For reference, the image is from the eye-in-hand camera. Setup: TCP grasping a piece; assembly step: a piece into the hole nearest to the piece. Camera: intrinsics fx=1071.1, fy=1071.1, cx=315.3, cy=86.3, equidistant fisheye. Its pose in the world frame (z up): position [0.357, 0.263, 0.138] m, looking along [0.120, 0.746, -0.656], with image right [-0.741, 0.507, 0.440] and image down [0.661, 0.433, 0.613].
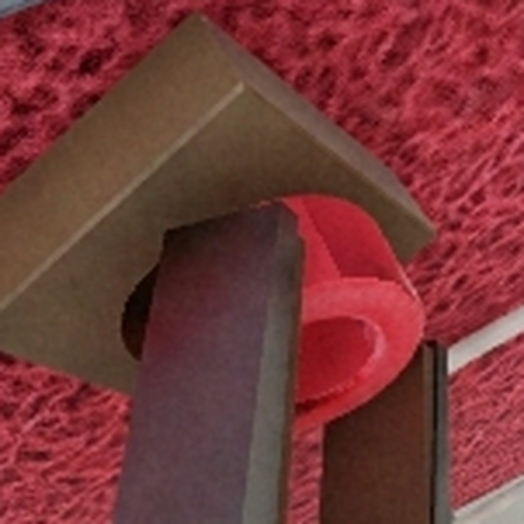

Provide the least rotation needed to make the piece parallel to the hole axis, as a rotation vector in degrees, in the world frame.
[-5, -3, 0]
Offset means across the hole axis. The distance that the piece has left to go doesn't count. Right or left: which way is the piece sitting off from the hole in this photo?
right
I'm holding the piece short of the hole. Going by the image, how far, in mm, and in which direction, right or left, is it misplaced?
6.1 mm, right
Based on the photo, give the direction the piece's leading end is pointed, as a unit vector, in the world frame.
[-0.05, 0.08, -1.00]
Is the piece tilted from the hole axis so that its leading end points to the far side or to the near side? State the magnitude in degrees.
far side, 3 degrees
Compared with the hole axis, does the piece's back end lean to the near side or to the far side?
near side
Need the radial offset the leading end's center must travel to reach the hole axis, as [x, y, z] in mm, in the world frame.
[6.4, -0.3, 0.0]
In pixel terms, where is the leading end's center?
[271, 276]
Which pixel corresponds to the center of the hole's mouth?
[231, 297]
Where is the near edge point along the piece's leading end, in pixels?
[237, 208]
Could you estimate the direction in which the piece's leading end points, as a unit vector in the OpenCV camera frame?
[-0.36, -0.61, 0.71]
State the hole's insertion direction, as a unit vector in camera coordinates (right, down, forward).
[-0.44, -0.61, 0.66]
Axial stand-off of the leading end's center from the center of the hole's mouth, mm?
1.5 mm
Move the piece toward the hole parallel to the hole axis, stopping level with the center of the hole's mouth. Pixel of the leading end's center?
[267, 268]
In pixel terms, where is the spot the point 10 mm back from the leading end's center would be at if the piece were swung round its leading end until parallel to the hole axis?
[304, 332]
